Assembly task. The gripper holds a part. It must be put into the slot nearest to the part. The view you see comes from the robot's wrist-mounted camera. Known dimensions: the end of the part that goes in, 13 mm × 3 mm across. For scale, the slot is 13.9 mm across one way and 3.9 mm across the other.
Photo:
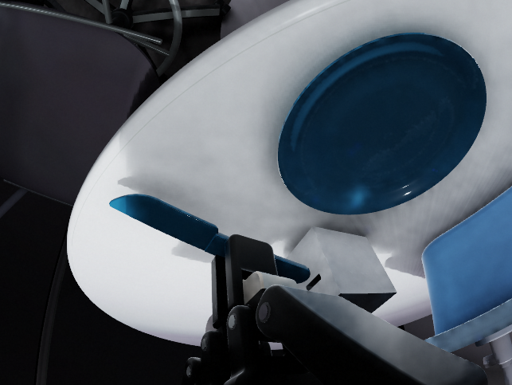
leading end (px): (307, 277)
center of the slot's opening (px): (313, 282)
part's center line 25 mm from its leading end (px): (267, 263)
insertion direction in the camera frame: [0.87, 0.29, 0.41]
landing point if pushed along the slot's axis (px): (321, 278)
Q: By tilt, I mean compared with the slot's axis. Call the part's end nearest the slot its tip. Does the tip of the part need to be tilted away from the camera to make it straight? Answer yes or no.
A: yes
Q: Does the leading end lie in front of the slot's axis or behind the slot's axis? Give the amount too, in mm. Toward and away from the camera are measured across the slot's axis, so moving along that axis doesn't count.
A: 6.9 mm in front
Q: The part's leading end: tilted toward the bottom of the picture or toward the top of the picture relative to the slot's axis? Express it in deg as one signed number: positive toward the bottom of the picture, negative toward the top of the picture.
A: 11
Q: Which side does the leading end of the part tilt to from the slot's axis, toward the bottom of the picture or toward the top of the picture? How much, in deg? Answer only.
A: 11 deg down
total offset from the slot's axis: 7.4 mm
